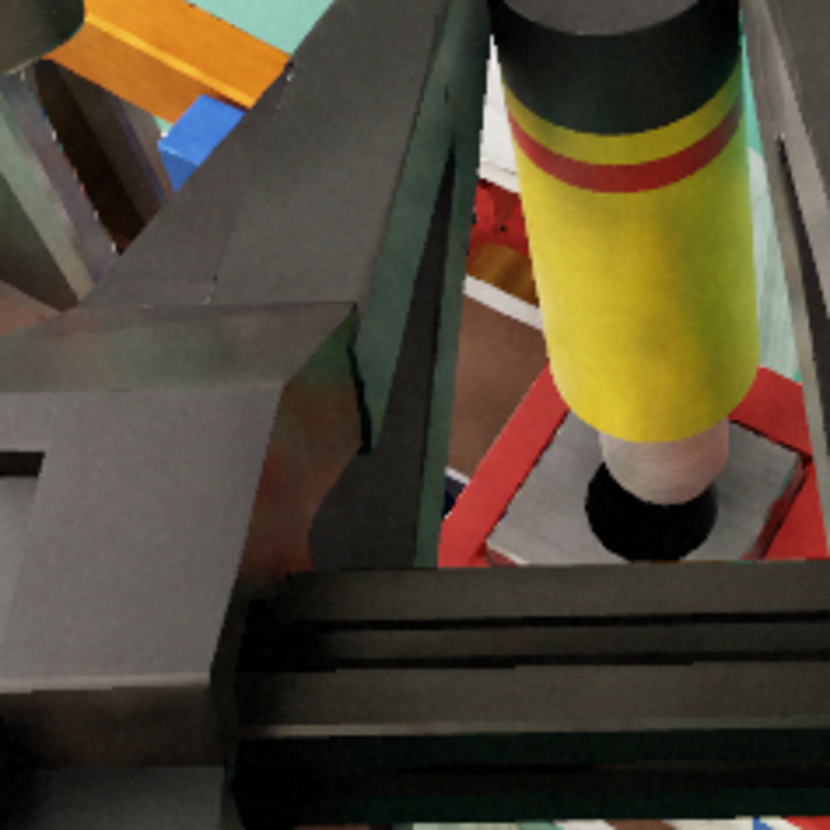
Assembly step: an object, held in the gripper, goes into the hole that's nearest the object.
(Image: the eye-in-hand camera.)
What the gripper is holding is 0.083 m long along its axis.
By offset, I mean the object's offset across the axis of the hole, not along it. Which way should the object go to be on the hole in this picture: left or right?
left
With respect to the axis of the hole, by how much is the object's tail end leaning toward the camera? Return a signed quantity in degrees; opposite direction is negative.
-1
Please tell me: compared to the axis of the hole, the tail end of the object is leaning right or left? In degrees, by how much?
0°
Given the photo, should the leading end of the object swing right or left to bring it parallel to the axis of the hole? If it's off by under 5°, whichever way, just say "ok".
ok
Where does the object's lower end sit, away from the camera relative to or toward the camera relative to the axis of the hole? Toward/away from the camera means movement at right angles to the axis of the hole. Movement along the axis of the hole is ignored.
away
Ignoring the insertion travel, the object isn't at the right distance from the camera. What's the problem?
It's too far from the camera.
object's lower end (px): [666, 457]
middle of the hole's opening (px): [651, 502]
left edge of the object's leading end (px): [610, 464]
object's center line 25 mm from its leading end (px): [651, 328]
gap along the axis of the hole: 2.0 mm
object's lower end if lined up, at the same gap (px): [650, 493]
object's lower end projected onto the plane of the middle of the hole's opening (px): [668, 466]
